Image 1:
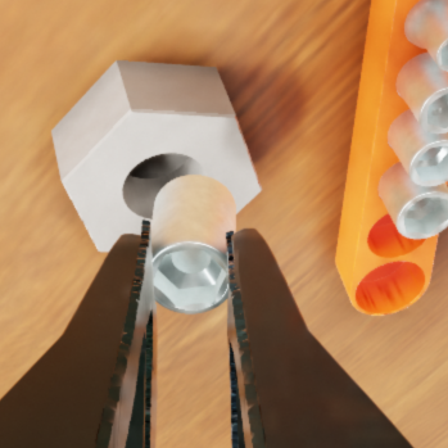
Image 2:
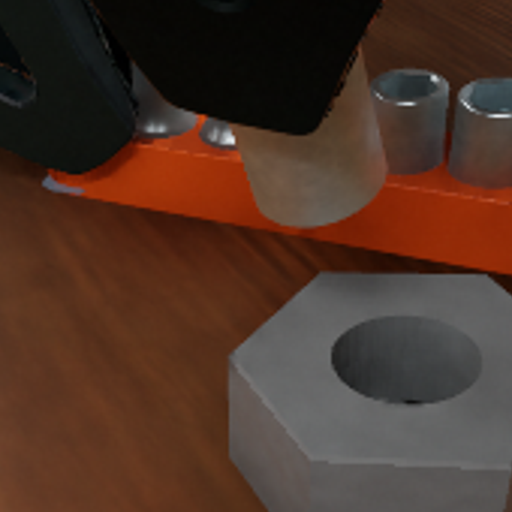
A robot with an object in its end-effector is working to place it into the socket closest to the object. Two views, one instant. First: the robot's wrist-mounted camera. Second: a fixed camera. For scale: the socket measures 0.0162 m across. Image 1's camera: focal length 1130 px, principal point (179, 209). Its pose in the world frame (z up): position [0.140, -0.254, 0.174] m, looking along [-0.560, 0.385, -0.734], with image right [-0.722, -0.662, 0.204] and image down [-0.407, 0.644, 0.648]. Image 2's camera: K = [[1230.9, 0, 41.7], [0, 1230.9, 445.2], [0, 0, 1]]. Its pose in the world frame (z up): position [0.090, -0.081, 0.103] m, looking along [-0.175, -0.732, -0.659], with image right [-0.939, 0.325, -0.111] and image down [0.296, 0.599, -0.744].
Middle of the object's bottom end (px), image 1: (194, 208)
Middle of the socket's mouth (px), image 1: (165, 187)
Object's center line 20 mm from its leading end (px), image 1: (191, 277)
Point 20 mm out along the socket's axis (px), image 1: (187, 260)
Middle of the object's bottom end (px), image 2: (320, 184)
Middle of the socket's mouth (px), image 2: (405, 358)
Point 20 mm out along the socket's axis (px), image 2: (422, 200)
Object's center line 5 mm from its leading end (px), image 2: (311, 147)
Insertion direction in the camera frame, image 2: [0.11, 0.74, 0.66]
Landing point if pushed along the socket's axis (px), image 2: (314, 330)
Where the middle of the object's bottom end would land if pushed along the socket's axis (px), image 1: (172, 139)

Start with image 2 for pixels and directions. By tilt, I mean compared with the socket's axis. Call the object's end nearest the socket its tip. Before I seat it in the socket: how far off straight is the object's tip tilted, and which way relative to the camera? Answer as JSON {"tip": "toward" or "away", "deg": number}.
{"tip": "away", "deg": 11}

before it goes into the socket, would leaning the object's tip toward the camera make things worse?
no

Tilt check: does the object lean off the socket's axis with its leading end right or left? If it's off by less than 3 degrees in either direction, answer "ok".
Right

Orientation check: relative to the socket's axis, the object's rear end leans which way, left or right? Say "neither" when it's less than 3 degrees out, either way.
Left

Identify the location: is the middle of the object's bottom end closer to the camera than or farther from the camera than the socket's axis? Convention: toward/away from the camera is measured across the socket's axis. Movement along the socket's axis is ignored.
Farther

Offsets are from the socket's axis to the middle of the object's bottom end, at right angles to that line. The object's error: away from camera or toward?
Away from the camera.
